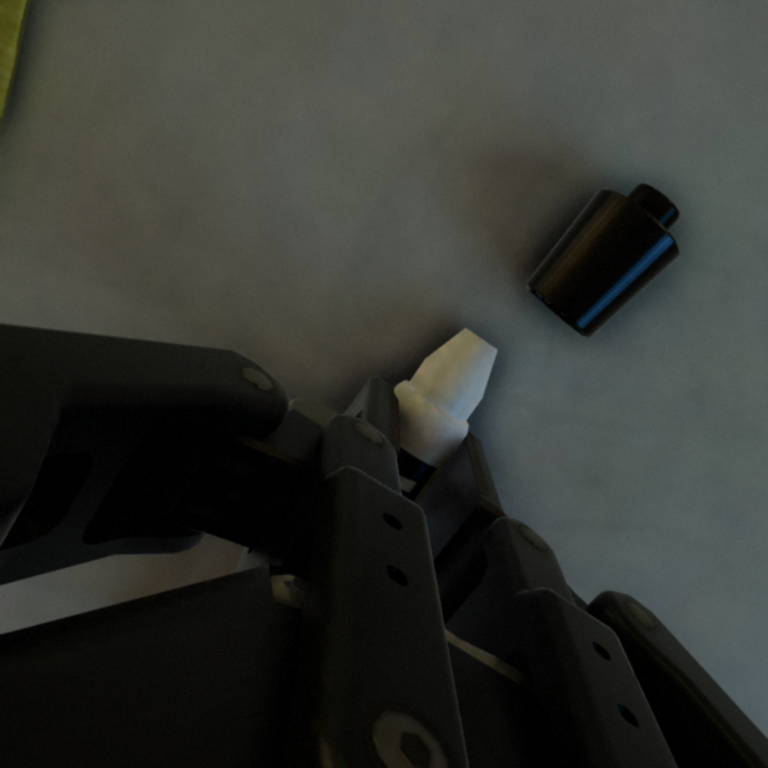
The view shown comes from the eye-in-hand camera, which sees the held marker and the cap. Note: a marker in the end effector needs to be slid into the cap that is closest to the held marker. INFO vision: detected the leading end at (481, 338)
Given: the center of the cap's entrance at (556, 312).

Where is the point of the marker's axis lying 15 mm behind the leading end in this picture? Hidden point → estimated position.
(440, 397)

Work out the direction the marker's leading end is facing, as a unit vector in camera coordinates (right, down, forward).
[0.56, -0.82, -0.14]

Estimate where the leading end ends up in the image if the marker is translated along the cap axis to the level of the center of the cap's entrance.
(527, 287)

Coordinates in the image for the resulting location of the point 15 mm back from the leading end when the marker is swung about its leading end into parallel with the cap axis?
(433, 392)

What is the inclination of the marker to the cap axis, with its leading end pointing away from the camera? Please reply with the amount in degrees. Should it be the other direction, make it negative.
3

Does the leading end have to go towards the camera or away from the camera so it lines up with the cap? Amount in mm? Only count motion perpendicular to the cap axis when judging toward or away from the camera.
Can't tell exactly from this view: probably between 9.0 mm towards and 4.0 mm away. A closer look or another angle would help.
